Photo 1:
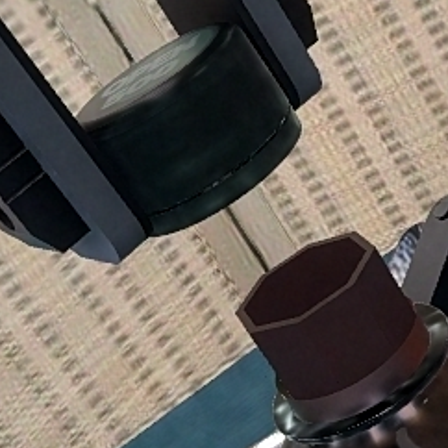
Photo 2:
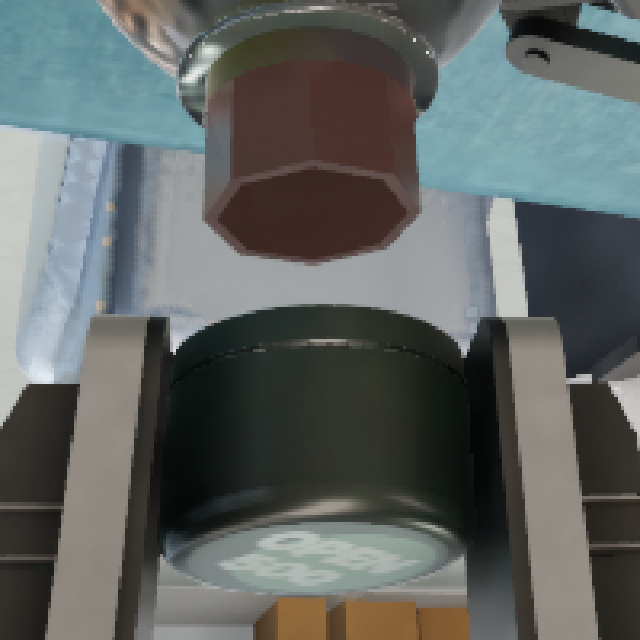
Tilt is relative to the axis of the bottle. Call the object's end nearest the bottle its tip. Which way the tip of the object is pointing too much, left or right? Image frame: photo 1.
It points too much to the right.
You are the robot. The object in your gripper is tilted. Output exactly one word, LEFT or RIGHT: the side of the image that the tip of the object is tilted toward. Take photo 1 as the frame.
RIGHT
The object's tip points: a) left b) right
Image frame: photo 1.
b
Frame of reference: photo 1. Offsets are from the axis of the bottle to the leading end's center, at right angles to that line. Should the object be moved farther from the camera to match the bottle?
No
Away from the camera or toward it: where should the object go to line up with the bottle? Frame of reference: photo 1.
Toward it
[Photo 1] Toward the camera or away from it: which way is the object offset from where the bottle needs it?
Away
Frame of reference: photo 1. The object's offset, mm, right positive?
-2 mm
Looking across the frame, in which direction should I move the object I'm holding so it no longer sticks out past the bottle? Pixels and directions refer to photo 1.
To the right.
